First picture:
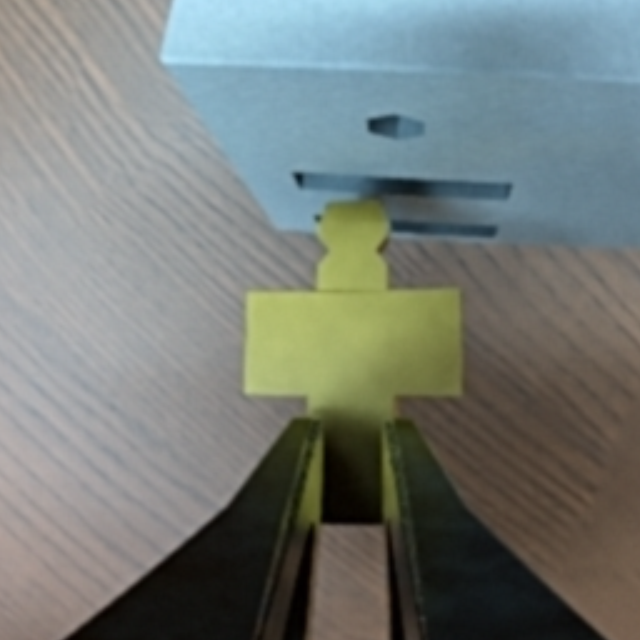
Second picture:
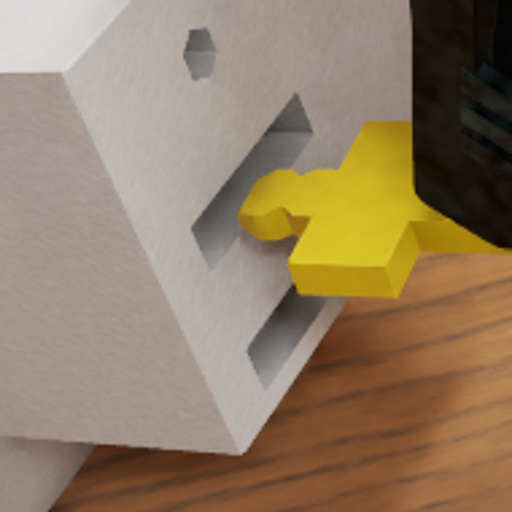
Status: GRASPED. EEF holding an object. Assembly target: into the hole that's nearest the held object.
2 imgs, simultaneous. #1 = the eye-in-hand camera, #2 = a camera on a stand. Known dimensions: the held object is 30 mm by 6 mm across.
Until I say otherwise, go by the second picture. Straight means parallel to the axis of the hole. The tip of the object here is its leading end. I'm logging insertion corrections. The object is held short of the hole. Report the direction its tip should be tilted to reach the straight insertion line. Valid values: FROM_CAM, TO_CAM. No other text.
FROM_CAM
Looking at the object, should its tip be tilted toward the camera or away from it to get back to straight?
away
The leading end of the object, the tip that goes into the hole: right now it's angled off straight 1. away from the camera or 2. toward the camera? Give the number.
2
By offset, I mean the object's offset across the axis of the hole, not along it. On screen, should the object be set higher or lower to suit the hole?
higher
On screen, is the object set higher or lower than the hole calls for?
lower
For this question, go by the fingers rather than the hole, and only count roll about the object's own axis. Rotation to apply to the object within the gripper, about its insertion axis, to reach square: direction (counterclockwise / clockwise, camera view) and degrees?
clockwise, 7°
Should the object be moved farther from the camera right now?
Yes
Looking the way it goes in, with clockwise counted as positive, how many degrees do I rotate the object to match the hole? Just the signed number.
+2
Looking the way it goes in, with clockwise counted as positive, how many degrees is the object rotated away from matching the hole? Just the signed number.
-2
